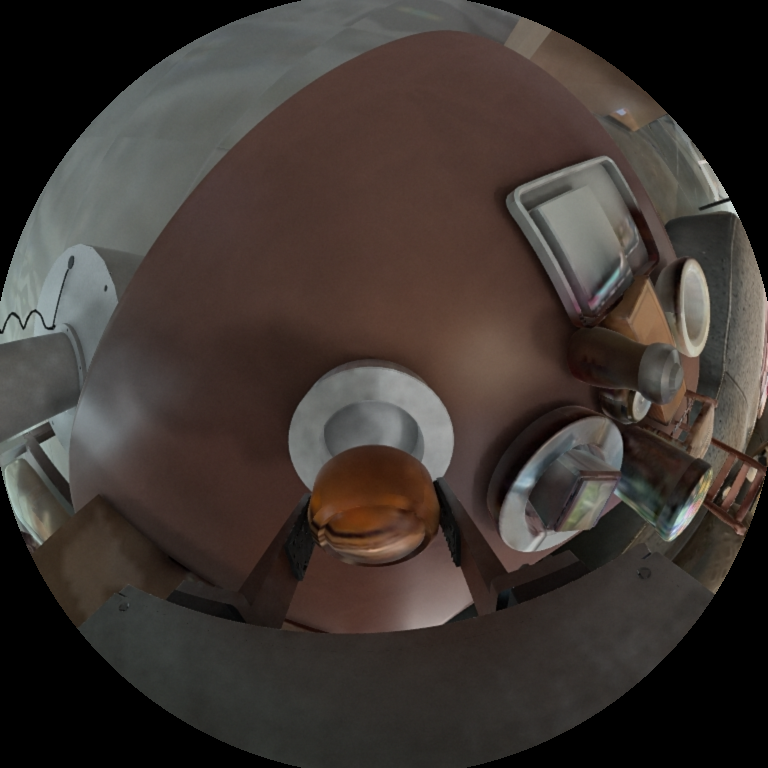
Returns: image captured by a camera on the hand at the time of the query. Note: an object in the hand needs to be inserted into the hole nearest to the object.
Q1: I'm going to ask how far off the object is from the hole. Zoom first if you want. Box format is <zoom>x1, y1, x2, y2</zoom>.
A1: <zoom>190, 330, 470, 610</zoom>
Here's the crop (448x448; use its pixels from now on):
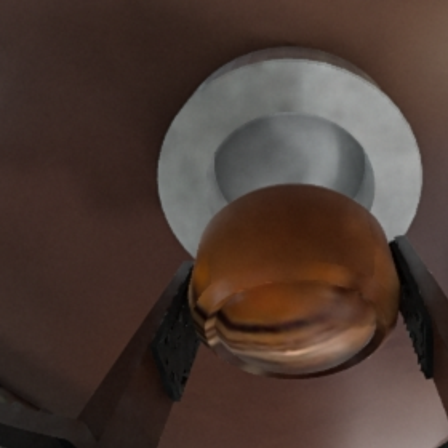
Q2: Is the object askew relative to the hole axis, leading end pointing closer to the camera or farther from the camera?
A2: Closer
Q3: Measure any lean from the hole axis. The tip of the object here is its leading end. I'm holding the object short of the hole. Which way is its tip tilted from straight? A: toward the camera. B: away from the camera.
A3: A
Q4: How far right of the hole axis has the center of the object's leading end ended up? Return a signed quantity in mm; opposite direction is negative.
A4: 0.6
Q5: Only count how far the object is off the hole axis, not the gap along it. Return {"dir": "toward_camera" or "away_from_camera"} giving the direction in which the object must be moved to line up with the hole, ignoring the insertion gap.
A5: {"dir": "toward_camera"}
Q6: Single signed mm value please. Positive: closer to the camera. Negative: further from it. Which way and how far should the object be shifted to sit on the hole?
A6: 7.7
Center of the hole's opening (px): (290, 193)
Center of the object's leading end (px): (293, 251)
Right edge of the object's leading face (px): (380, 247)
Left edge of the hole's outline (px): (205, 194)
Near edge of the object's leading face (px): (291, 181)
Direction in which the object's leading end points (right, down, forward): [-0.05, -0.38, 0.92]
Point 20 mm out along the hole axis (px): (290, 217)
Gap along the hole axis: 31.7 mm
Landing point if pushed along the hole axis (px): (292, 209)
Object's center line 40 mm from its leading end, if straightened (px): (296, 328)
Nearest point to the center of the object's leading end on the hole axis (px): (291, 234)
